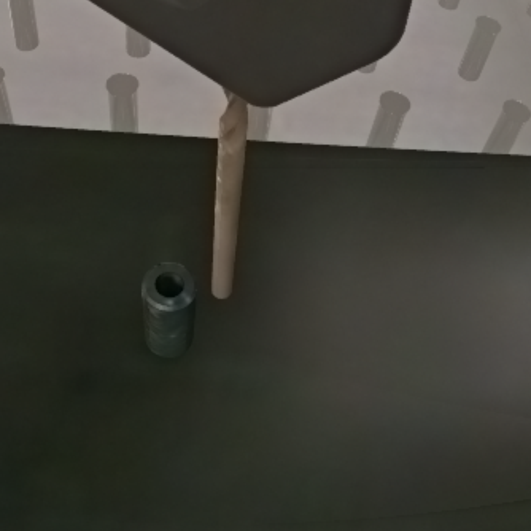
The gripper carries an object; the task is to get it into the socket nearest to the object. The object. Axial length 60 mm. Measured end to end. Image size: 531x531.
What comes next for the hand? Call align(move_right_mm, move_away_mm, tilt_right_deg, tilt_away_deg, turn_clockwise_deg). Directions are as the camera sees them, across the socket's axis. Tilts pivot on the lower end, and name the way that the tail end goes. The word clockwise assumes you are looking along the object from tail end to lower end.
align(-6.0, 0.4, 2, 2, 0)
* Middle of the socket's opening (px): (169, 284)
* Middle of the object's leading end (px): (221, 290)
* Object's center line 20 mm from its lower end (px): (227, 196)
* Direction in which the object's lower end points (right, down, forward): [-0.04, 0.65, 0.76]
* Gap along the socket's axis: 0.3 mm
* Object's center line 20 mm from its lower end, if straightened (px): (235, 190)
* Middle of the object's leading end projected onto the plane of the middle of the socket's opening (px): (221, 291)
